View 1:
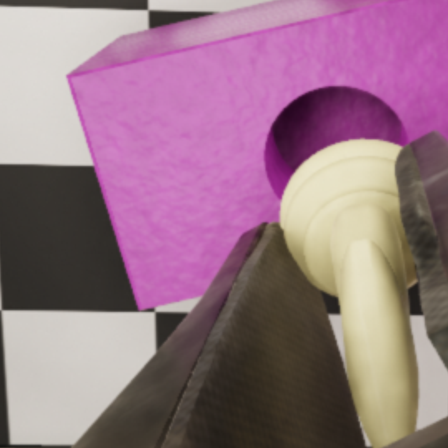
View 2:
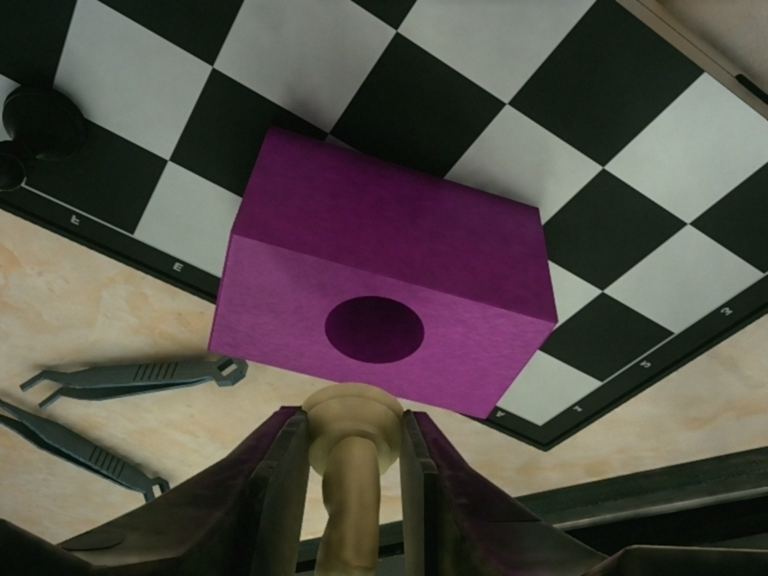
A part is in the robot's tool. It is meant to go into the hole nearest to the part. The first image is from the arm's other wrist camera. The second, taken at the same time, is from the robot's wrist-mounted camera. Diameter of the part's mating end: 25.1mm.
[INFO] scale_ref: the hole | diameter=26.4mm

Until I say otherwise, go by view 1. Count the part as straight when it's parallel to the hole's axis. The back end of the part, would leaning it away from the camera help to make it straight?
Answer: No

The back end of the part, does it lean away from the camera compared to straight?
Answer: Yes

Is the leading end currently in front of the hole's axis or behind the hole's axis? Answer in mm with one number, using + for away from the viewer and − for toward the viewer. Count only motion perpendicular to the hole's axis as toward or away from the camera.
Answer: 0.8

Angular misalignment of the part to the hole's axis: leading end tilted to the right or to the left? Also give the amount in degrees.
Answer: 1 degree left

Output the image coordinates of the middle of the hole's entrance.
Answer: [337, 157]

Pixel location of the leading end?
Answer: [363, 212]

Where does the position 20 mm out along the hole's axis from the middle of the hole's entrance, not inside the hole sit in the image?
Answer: [338, 190]

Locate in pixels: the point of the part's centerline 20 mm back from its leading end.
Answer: [370, 282]

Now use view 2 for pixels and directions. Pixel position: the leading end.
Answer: [352, 421]

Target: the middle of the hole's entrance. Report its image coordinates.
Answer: [374, 331]

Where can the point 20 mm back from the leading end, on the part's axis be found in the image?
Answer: [348, 493]

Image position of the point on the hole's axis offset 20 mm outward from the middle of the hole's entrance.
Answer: [368, 393]

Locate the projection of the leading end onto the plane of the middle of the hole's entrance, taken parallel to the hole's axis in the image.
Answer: [363, 325]

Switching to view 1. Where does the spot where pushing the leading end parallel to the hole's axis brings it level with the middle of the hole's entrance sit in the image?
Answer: [357, 160]

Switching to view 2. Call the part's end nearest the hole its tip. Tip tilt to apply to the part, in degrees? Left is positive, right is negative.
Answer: -3°

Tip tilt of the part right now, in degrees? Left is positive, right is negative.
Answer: +3°
